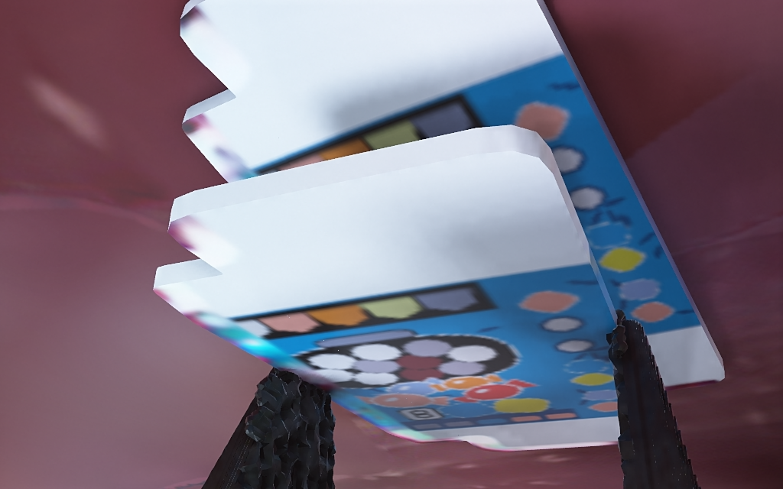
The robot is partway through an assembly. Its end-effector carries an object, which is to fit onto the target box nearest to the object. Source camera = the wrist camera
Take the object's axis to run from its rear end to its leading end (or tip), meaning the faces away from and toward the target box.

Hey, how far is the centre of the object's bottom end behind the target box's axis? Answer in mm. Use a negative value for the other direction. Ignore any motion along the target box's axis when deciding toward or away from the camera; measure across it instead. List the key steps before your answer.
Leading end at (457,358), target box at (484,256)
Gap along the axis ≈ 16.8 mm
Pushed straight on, it lands at (460,279)
Its miss has a component of 24.0 px away from the viewer
Scale that way ≈ 2.9 px/mm
Offset = 24.0 / 2.9 = 8.3 mm
Final answer: 8.3
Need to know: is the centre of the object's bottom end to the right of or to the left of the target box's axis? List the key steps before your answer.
Leading end at (457,358), target box at (484,256)
Gap along the axis ≈ 16.8 mm
Pushed straight on, it lands at (460,279)
Its miss has a component of 22.7 px to the left
Scale that way ≈ 5.31 px/mm
Offset = 22.7 / 5.31 = 4.3 mm
Final answer: Left
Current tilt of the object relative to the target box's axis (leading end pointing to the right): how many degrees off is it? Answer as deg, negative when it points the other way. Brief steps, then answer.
Leading end at (457,358)
10 mm back along its center line: (459,412)
If it were straight, that would be at (456,410)
The difference has a component of 3.2 px to the right
At about 5.74 px/mm, that's 3.2 / 5.74 = 0.6 mm
Its rear end leans asin(0.6 / 10) = 3° that way, so its leading end points to the left
Final answer: -3
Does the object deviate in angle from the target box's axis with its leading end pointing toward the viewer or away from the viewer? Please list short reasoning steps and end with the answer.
If it were straight, the object would be seen about 63° from end-on
It's seen about 72° from end-on
Its rear end leans 72 - 63 = 9° away from the viewer, so its leading end points toward the viewer
Final answer: Toward
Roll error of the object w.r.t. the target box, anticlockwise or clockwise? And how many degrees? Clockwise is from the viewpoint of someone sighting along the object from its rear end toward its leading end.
Clockwise, 9 degrees
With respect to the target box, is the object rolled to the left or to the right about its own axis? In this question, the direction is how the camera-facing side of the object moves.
Right
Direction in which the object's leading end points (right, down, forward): [0.02, -0.90, 0.44]
